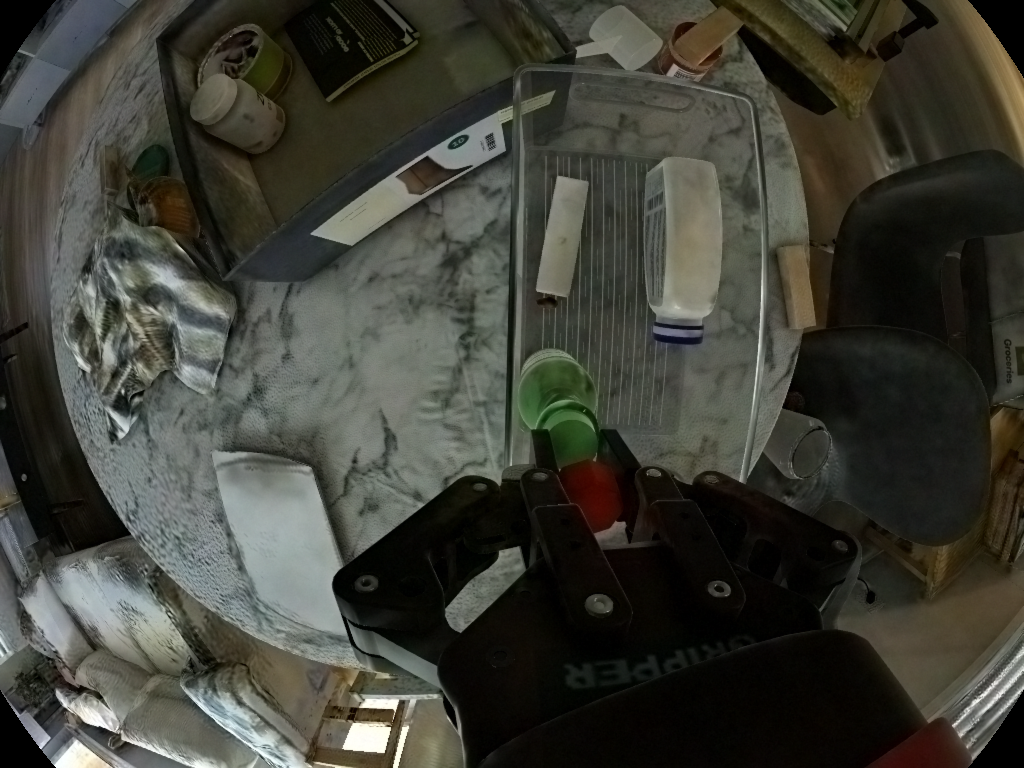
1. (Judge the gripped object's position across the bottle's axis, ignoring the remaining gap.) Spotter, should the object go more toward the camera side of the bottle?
Yes
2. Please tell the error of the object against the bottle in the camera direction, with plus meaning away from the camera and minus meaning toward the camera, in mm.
+9.2 mm
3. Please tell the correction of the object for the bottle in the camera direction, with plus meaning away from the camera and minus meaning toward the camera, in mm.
-9.2 mm
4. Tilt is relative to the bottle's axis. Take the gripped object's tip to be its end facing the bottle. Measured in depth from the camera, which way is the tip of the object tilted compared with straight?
Toward the camera
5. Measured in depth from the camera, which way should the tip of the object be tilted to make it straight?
Away from the camera
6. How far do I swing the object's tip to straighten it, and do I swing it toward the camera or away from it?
14°, away from the camera
